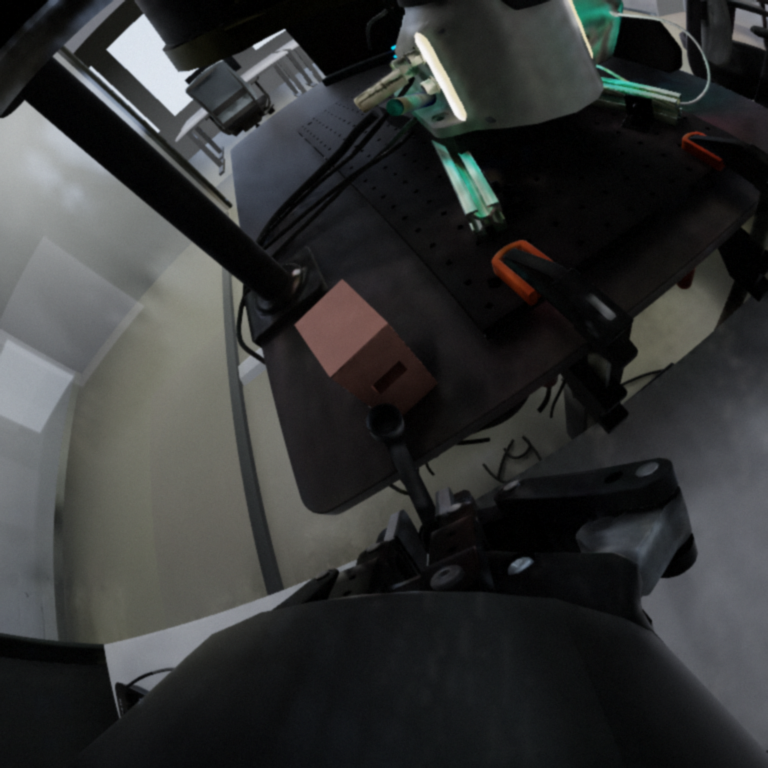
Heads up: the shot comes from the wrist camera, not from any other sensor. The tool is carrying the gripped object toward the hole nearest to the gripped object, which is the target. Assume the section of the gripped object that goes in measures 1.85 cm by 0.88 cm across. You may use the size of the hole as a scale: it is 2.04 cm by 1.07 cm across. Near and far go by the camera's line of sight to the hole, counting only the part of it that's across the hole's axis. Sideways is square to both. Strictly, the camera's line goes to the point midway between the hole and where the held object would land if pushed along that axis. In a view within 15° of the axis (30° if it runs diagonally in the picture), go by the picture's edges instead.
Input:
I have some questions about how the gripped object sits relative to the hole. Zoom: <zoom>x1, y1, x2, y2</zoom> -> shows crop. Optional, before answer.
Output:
<zoom>270, 290, 510, 530</zoom>
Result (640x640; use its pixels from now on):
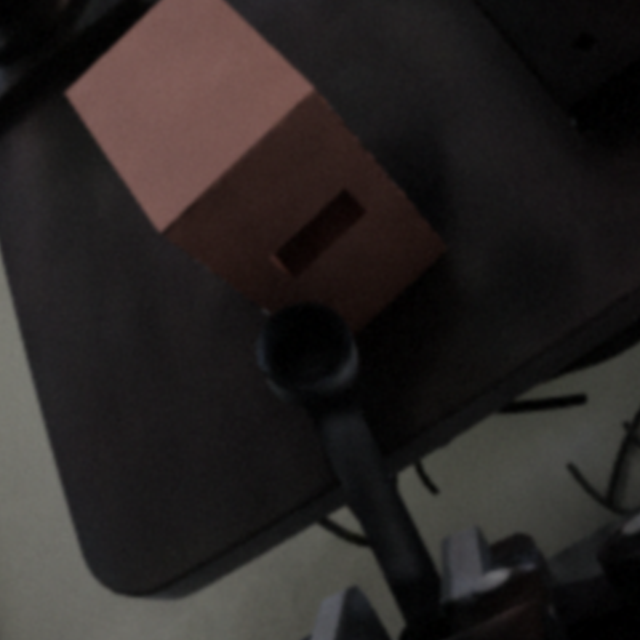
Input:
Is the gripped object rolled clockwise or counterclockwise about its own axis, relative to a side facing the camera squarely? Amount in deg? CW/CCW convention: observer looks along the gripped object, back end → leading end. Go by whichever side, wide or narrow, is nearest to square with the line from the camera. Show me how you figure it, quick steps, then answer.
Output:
Across its leading end, its midline runs from (266,327) to (312,305)
Square to the camera, that would run from (267,327) to (312,305)
So it's rolled about 1° clockwise
So: clockwise, 1°
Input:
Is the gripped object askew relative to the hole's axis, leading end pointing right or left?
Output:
right
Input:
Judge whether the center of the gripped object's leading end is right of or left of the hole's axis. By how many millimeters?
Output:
left, 14.8 mm
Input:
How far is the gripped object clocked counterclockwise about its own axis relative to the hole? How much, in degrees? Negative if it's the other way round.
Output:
-17
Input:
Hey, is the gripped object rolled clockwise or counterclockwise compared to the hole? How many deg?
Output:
clockwise, 17°
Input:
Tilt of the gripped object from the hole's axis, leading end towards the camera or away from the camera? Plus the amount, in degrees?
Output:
towards, 4°
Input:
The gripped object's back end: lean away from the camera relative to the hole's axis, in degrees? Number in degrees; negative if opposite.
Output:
4
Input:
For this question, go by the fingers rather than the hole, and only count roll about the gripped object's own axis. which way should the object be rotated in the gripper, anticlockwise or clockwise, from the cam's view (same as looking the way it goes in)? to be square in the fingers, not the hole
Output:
anticlockwise
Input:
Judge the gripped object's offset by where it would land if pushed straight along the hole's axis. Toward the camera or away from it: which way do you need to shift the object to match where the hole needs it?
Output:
Toward
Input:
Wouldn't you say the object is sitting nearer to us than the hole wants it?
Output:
No
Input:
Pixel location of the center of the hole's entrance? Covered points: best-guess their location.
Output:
(318,234)
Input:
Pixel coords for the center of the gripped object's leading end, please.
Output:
(289,316)
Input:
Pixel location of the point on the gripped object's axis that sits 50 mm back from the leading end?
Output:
(396,537)
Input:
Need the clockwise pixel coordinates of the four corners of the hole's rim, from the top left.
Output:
(268,258), (345,187), (367,211), (294,279)
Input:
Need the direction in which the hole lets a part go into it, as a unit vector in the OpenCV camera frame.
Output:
[-0.51, -0.61, 0.60]
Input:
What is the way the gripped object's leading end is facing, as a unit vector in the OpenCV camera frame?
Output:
[-0.38, -0.75, 0.54]
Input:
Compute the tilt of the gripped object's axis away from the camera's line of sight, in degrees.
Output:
60°
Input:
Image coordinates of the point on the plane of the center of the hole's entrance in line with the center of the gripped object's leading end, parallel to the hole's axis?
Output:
(269,290)
